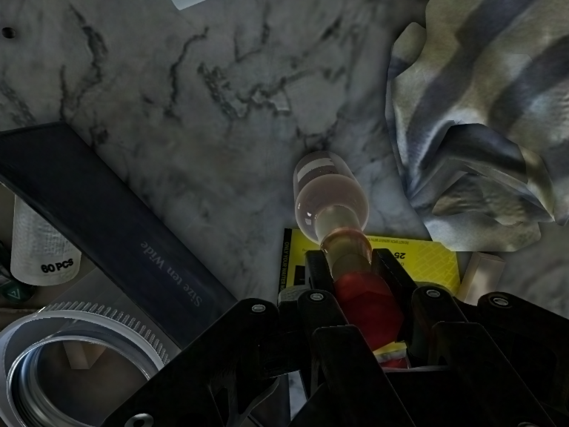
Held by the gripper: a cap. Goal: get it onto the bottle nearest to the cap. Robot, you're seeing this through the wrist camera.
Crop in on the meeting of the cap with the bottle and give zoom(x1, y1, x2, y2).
zoom(280, 220, 430, 370)
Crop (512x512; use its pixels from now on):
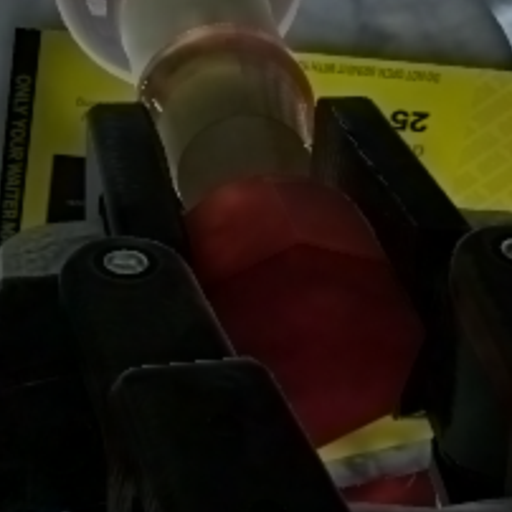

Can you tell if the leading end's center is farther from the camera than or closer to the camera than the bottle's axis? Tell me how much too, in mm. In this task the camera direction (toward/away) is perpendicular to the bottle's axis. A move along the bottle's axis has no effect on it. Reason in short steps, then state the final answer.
Leading end at (269, 272), bottle at (244, 176)
Gap along the axis ≈ 34.2 mm
Pushed straight on, it lands at (226, 133)
Its miss has a component of 46.6 px closer to the camera
Scale that way ≈ 6.81 px/mm
Offset = 46.6 / 6.81 = 6.8 mm
Answer: Closer, 6.8 mm

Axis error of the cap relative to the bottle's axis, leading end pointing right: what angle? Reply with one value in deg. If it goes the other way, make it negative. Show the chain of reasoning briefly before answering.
Leading end at (269, 272)
10 mm back along its center line: (292, 324)
If it were straight, that would be at (286, 325)
The difference has a component of 6.1 px right
At about 10.03 px/mm, that's 6.1 / 10.03 = 0.6 mm
Its rear end leans asin(0.6 / 10) = 3° that way, so its leading end points left
Answer: -3
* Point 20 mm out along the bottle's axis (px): (270, 255)
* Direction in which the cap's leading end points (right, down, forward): [-0.05, -0.32, 0.95]
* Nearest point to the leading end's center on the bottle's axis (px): (292, 322)
